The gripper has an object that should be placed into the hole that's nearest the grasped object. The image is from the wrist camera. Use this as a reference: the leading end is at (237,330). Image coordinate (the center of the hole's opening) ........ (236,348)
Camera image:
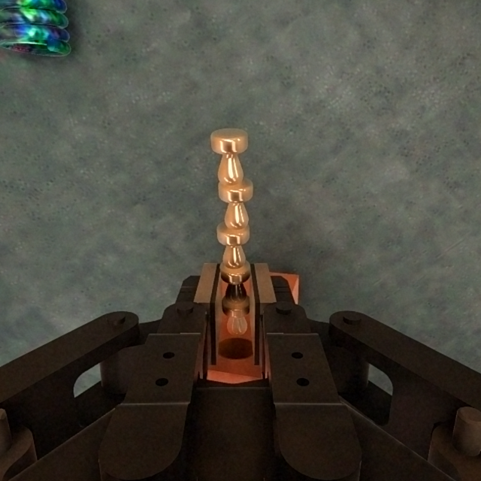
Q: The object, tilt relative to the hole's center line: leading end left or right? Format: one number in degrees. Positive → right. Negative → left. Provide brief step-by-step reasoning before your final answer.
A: Leading end at (237,330)
50 mm back along its center line: (233,225)
If it were straight, that would be at (236,212)
The difference has a component of 2.9 px left
At about 2.76 px/mm, that's 2.9 / 2.76 = 1.1 mm
Its rear end leans asin(1.1 / 50) = 1° that way, so its leading end points right
=> +1
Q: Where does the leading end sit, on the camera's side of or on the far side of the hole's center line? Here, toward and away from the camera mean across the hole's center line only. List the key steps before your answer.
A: Leading end at (237,330), hole at (236,348)
Gap along the axis ≈ 5.9 mm
Pushed straight in, it lands at (237,343)
Its miss has a component of 4.8 px away from the camera
Scale that way ≈ 1.32 px/mm
Offset = 4.8 / 1.32 = 3.6 mm
=> Far side
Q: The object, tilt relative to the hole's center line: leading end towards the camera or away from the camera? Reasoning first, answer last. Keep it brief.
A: If it were straight, the object would be seen about 60° from end-on
It's seen about 46° from end-on
Its rear end leans 60 - 46 = 14° towards the camera, so its leading end points away from the camera
=> Away
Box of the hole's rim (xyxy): [217, 338, 255, 359]
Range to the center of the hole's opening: 17.3 cm
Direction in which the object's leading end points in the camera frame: [0.02, 0.85, 0.52]
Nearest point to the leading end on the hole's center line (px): (236,335)
